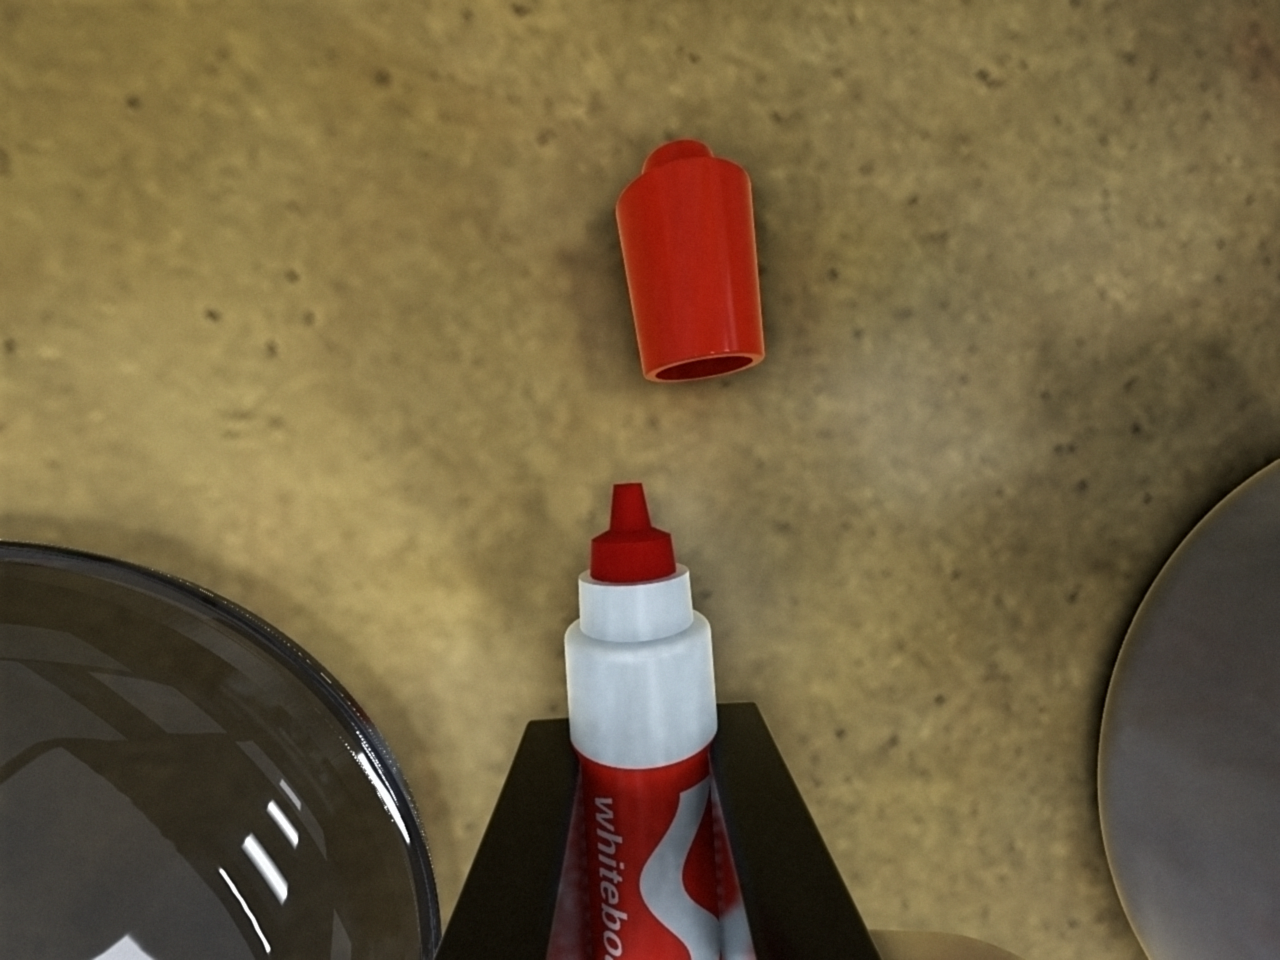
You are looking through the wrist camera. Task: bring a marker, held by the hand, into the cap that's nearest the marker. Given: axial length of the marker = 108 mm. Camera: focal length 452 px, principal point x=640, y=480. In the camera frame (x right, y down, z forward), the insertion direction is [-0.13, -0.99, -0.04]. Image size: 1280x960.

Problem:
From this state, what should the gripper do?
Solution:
Tilt the marker's back end 4° right, pivoting on its leading end. Move the marker 11.1 mm right and 12.7 mm away from the camera. Then push it straight in.

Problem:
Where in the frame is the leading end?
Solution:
x=627, y=483

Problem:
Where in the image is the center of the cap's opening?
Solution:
x=703, y=369

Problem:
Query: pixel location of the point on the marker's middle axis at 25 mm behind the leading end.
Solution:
x=642, y=703

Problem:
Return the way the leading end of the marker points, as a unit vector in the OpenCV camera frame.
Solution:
[-0.07, -1.00, -0.02]

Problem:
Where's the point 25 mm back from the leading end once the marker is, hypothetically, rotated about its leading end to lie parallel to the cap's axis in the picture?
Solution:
x=656, y=699

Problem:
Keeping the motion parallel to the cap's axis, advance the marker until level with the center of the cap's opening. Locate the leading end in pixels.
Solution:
x=611, y=361
